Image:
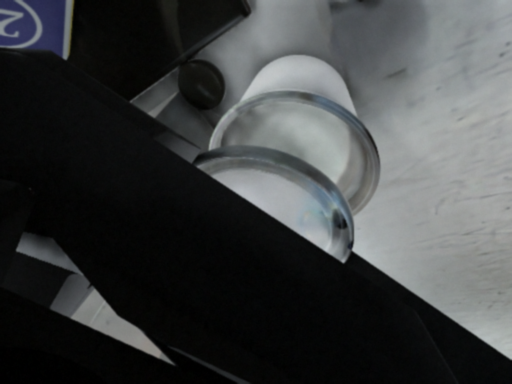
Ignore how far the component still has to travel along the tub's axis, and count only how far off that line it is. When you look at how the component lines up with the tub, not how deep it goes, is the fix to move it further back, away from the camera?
No

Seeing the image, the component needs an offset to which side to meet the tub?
The right

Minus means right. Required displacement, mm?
-7 mm
